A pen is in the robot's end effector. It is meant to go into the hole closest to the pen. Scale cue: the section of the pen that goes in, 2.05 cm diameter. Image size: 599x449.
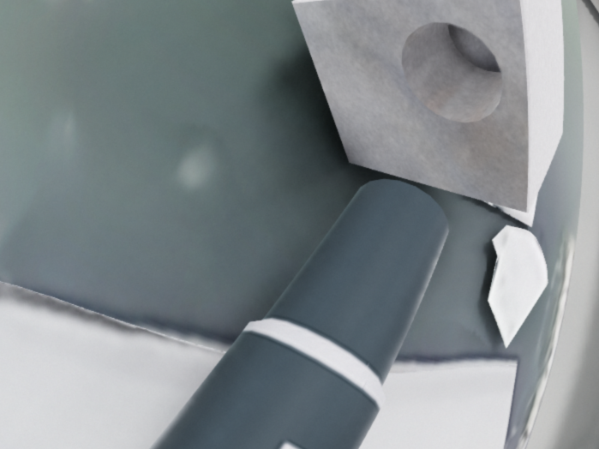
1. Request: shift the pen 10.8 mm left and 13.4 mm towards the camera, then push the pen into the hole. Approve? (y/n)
No. Tilt the pen's tail end 7° left and 11° away from the camera, pivoting on its leading end. Then make that move, and push it straight in.
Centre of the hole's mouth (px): (449, 75)
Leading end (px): (399, 218)
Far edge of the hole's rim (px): (427, 107)
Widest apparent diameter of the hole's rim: 113 px
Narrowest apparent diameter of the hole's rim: 85 px
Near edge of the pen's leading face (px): (424, 191)
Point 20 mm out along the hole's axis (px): (400, 128)
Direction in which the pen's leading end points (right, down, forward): [0.48, -0.54, 0.69]
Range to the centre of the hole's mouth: 8.4 cm
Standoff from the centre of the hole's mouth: 26.5 mm
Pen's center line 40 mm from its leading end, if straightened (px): (257, 380)
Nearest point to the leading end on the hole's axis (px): (380, 150)
